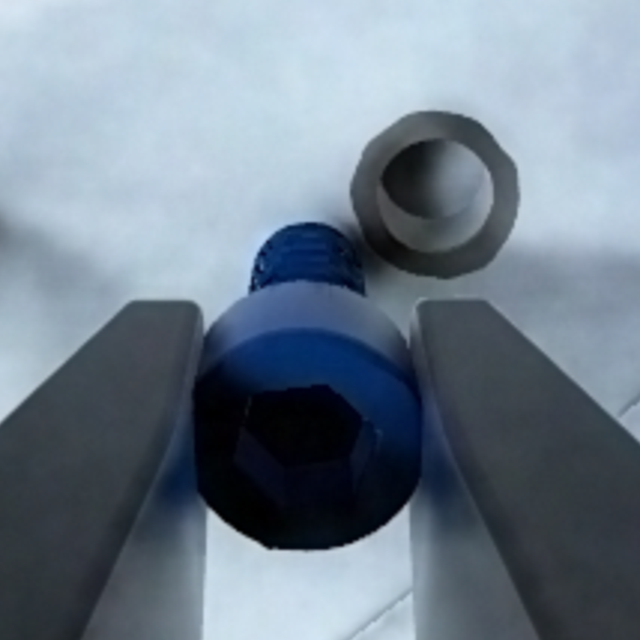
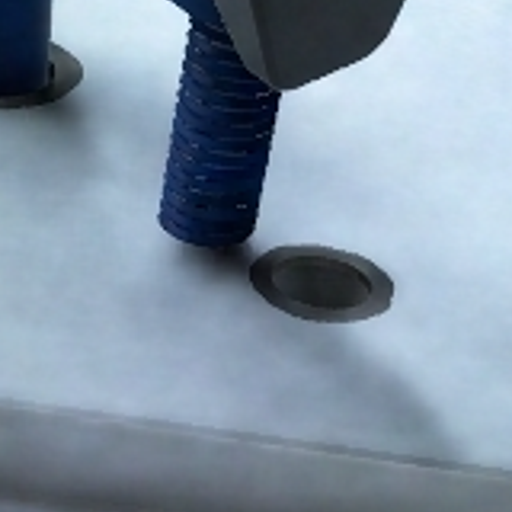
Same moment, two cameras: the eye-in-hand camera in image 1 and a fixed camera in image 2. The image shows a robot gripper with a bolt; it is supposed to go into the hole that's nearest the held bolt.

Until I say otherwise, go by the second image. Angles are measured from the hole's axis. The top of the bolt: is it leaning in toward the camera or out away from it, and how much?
In toward the camera, 3 degrees
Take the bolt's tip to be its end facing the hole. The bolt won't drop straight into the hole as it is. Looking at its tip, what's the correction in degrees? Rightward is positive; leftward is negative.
+3°
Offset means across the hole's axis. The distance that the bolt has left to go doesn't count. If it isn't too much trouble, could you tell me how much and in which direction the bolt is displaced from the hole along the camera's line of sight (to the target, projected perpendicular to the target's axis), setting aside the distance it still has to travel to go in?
3.2 mm away from the camera
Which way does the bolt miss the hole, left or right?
left
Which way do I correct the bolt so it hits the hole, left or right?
right
